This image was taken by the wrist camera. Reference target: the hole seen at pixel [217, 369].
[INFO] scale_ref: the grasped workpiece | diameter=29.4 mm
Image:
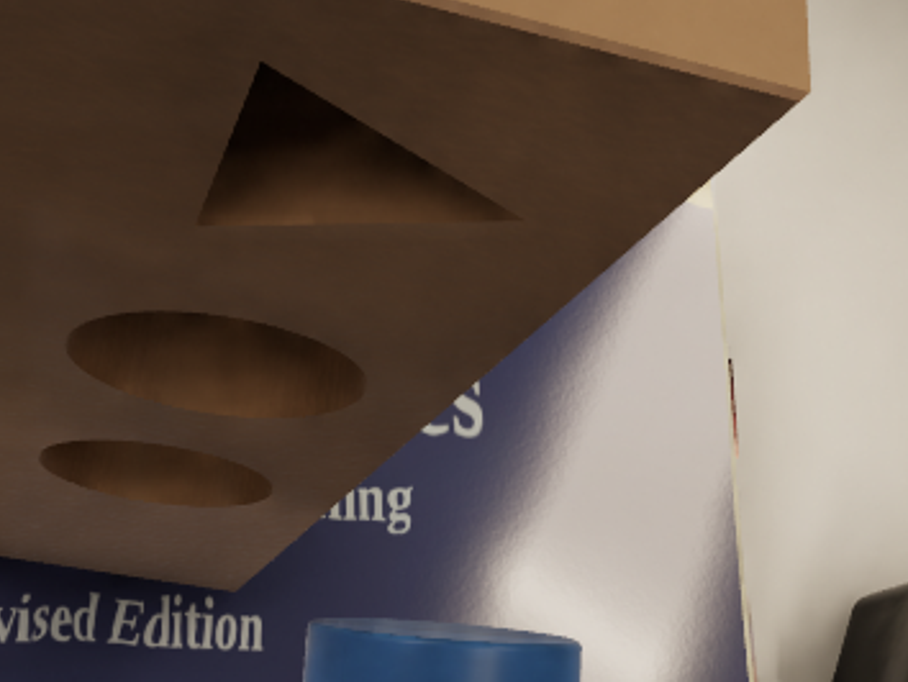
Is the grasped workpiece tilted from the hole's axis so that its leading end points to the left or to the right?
left
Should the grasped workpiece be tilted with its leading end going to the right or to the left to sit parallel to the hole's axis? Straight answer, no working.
right
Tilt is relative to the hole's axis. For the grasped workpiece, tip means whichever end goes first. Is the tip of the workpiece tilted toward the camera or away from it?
toward
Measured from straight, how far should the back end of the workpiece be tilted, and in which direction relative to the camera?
12.7°, toward the camera
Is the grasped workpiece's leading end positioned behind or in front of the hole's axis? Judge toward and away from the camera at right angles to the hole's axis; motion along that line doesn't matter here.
behind
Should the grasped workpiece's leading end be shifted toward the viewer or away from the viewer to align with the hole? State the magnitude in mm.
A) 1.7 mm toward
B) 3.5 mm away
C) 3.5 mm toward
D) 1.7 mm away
C
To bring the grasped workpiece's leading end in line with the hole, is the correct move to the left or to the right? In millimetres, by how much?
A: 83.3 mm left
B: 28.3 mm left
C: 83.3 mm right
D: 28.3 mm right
B
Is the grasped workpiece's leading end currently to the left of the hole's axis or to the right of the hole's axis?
right
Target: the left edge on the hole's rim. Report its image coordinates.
(66, 351)
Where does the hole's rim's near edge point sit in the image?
(210, 314)
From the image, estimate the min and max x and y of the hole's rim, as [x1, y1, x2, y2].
[65, 311, 367, 418]
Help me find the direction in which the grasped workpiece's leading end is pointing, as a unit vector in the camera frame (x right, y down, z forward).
[0.07, -0.97, 0.25]
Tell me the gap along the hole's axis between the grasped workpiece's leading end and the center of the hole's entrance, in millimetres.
24.9 mm
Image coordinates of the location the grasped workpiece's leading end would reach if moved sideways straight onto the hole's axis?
(180, 594)
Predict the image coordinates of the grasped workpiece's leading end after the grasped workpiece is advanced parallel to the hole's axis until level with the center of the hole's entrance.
(462, 408)
